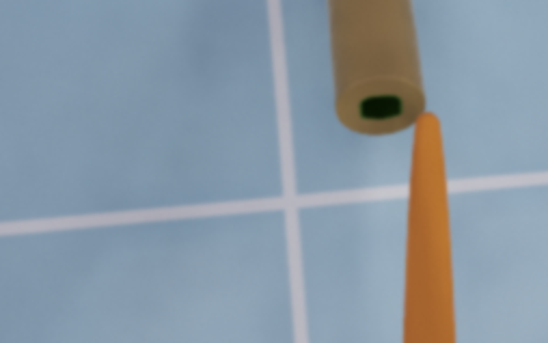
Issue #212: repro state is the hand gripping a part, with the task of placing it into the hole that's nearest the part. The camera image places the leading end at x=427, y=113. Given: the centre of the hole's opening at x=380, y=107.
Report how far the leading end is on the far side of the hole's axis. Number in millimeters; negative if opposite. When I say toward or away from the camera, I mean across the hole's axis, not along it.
-5
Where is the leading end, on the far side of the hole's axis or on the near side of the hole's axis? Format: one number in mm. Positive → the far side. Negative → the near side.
-5
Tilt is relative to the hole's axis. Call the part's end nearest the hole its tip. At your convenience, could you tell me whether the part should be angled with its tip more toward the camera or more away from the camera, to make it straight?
Away
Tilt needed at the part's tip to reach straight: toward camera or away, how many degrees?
Away, 3°
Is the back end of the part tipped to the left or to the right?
left
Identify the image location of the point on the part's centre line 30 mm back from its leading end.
x=428, y=272
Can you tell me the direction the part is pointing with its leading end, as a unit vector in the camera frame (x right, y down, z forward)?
[-0.01, -0.83, 0.56]
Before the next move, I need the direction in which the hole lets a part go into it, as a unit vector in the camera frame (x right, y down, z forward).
[-0.11, -0.78, 0.61]
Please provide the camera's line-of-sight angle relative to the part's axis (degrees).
55 deg
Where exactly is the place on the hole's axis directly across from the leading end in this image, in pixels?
x=384, y=137
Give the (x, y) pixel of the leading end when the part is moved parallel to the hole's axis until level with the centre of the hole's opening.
x=423, y=83
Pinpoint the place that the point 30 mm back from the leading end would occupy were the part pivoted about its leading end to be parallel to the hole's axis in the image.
x=448, y=265
